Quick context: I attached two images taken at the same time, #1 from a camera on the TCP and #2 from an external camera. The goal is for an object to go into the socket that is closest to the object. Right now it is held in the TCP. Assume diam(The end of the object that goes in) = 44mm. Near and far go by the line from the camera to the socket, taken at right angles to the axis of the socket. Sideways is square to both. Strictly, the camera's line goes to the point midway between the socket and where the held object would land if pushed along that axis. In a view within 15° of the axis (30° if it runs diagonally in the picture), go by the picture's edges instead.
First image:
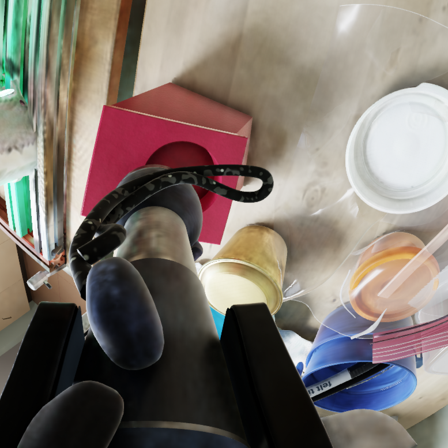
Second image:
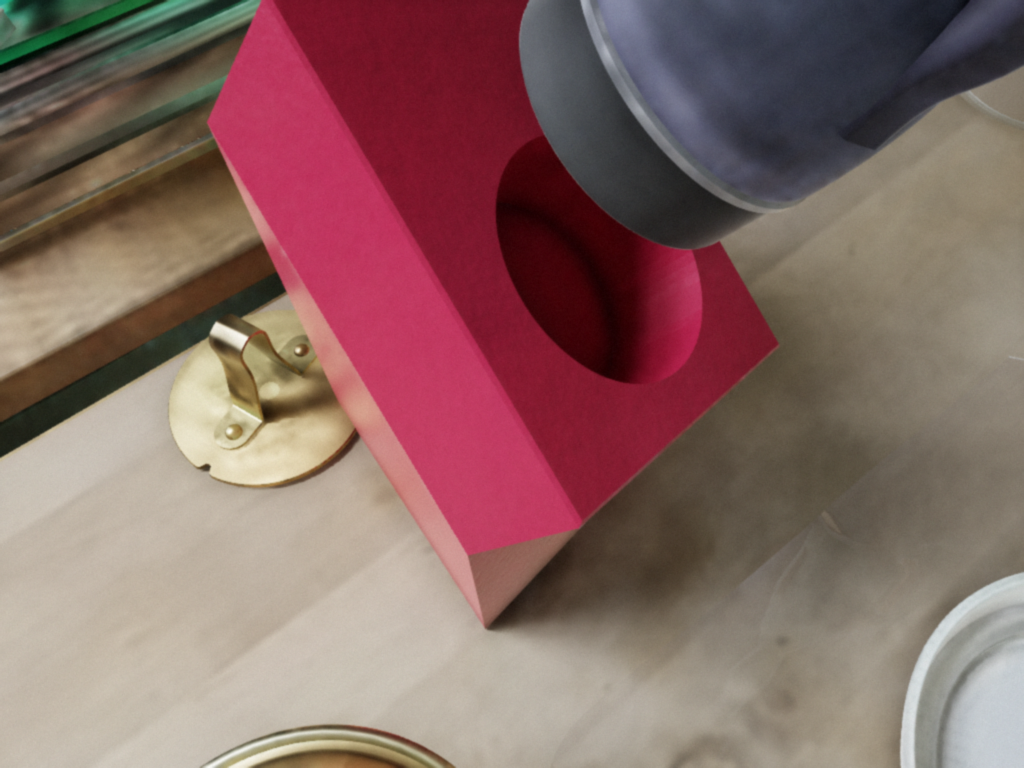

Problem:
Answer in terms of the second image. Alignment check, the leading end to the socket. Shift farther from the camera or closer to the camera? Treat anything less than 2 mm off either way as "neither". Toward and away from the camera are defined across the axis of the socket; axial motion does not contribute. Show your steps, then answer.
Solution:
The second image: leading end at (637, 113), socket at (609, 254)
The first image: leading end at (155, 203), socket at (182, 180)
Let g be the gap along the axis, d the offset away from the second image's camera, and s the offset downward in the second image
s ≈ -15.0 mm
In the second image it looks 13.7 mm out along the axis: 0.78 g + 0.63 d + 0.04 s = 13.7
In the first image it looks 7.4 mm out along the axis: 0.23 g - 0.9 d + 0.38 s = 7.4
Solving: g = 24.9 mm, d = -8.2 mm
So: farther

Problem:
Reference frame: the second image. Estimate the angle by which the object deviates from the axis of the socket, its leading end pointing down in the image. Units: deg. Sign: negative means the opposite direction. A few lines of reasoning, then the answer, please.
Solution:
Leading end at (637, 113)
10 mm back along its center line: (691, 69)
If it were straight, that would be at (690, 69)
The difference has a component of 0.8 px down in the image
At about 7.78 px/mm, that's 0.8 / 7.78 = 0.1 mm
Its rear end leans asin(0.1 / 10) = 1° that way, so its leading end points up in the image
So: -1
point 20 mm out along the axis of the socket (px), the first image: (184, 188)
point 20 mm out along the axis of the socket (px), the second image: (694, 198)
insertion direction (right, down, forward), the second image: [-0.57, 0.30, 0.77]
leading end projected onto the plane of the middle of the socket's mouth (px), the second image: (533, 200)
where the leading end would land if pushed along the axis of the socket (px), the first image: (155, 191)
